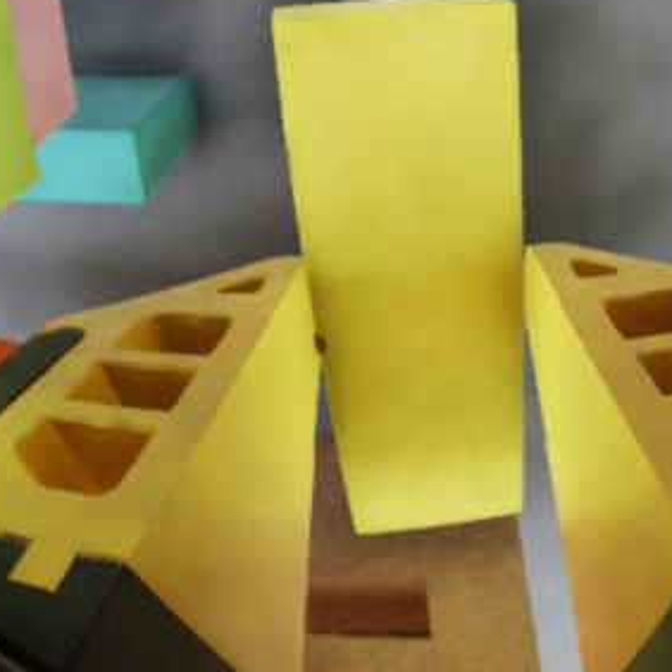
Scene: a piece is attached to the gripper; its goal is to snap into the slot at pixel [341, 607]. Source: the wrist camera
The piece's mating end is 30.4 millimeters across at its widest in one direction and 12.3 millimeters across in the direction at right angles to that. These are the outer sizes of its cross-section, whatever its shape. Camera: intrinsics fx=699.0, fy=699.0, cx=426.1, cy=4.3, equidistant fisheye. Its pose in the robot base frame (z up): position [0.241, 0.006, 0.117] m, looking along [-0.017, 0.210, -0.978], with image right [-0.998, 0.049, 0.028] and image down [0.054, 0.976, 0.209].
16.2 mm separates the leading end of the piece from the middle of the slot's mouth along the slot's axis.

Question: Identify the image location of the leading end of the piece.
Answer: (433, 507)
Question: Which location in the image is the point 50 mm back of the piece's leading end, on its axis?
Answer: (413, 293)
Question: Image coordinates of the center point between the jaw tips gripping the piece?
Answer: (416, 280)
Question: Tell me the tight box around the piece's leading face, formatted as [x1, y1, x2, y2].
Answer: [349, 473, 522, 536]
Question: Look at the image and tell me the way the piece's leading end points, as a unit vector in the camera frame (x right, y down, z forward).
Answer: [0.07, 0.98, 0.16]
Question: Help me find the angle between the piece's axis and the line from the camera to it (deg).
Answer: 40 deg
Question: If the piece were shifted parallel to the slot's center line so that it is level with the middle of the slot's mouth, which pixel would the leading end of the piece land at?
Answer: (437, 551)
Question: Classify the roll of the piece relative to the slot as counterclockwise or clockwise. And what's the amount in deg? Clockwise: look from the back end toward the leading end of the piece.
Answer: counterclockwise, 9 deg
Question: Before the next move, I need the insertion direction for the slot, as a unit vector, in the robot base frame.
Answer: [0.00, 1.00, 0.00]
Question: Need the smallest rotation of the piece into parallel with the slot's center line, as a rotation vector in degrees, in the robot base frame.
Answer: [-3, 0, -1]
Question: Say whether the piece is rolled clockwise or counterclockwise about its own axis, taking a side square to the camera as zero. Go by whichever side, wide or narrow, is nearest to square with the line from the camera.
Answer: counterclockwise
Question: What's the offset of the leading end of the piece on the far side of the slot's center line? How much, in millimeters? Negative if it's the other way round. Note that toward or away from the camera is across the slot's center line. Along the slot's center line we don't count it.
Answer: 10.6
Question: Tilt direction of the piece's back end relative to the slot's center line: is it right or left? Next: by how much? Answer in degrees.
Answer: 0 deg
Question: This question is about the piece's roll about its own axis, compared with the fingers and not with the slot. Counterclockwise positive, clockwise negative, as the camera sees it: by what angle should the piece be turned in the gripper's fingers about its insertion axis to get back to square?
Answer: -9°
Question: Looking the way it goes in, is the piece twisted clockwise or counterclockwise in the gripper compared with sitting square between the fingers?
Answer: It's twisted counterclockwise in the gripper.
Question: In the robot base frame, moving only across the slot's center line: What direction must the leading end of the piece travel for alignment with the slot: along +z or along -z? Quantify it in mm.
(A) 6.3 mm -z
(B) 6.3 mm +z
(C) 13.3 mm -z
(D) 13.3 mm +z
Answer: D
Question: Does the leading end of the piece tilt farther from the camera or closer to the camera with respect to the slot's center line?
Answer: closer
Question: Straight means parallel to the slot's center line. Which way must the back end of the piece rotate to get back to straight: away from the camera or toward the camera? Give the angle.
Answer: Toward the camera, 3°
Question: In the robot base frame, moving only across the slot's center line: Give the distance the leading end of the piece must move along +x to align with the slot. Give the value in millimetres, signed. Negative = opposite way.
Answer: 18.1
